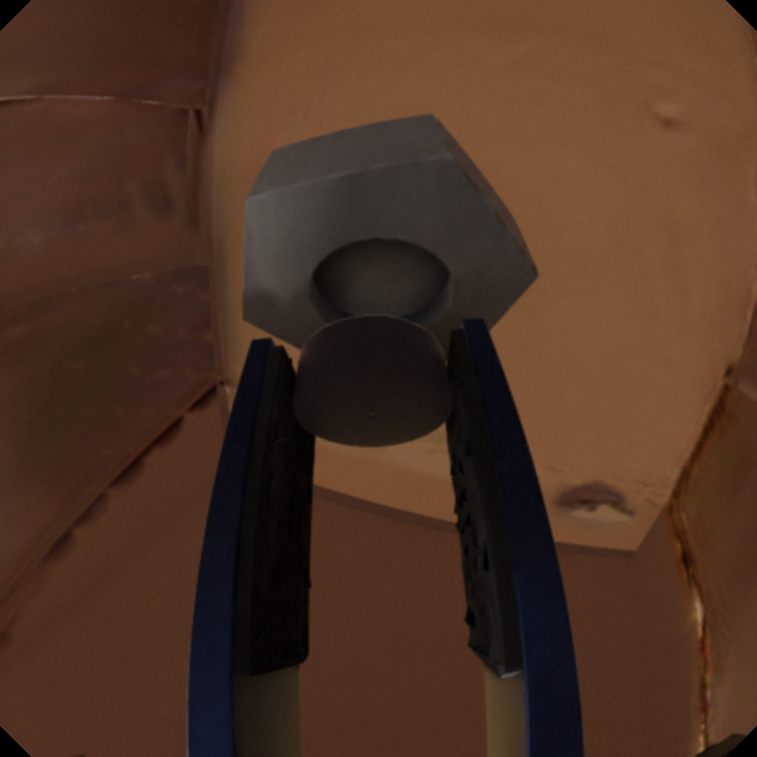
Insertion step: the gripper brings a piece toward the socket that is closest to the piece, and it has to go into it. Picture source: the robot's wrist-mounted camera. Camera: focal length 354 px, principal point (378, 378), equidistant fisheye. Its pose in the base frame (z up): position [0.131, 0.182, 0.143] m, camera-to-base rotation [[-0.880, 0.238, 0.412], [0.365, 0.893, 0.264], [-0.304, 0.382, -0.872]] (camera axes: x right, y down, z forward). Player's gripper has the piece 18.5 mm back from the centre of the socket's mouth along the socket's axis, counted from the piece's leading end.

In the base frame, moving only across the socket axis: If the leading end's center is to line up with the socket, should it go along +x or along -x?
-x
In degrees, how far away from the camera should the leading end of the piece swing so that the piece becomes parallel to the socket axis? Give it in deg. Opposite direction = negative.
-5
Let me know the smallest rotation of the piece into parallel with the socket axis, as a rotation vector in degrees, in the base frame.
[-4, 3, -2]
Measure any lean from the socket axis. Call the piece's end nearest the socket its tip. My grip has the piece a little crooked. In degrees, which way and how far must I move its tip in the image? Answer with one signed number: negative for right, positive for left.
-2°
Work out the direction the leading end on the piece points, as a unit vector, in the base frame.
[0.07, -0.59, -0.80]
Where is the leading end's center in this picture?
(371, 365)
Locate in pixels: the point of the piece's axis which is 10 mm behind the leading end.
(372, 411)
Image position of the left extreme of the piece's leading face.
(299, 367)
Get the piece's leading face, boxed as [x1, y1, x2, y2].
[298, 313, 444, 403]
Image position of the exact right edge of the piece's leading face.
(443, 364)
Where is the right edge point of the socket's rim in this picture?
(453, 297)
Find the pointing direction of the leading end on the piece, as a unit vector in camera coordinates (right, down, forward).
[-0.03, -0.82, 0.57]
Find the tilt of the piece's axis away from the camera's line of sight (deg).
53
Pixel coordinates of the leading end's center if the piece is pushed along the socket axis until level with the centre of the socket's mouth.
(372, 295)
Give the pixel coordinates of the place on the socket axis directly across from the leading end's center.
(381, 366)
